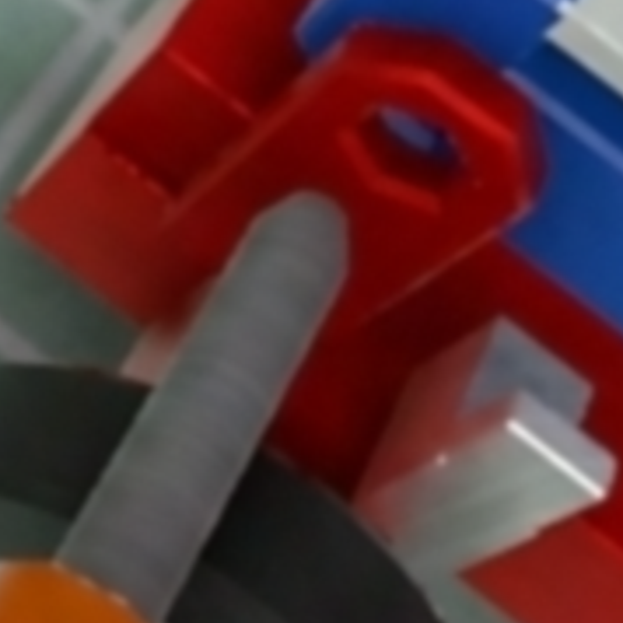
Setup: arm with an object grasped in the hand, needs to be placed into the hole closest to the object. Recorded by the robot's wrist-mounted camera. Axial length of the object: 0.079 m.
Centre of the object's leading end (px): x=320, y=210
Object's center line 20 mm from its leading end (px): x=205, y=415
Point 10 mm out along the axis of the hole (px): x=356, y=255
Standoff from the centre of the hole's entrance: 6.2 mm
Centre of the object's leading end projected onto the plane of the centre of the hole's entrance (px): x=352, y=153
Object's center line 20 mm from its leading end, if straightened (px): x=206, y=418
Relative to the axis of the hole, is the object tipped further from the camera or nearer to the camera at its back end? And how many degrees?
1° nearer
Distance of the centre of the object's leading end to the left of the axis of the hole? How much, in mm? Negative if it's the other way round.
+3.9
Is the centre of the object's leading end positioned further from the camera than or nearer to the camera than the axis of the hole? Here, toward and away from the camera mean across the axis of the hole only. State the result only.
Further
